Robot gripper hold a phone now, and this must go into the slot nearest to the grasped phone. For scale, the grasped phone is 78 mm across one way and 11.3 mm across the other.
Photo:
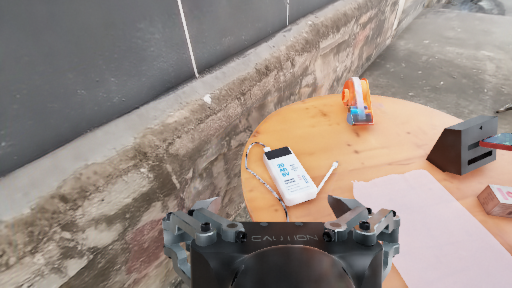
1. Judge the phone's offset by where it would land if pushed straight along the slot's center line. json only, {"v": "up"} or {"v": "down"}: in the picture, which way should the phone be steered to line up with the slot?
{"v": "down"}

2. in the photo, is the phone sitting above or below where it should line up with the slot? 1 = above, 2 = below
1

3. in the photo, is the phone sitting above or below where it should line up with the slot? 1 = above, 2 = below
1
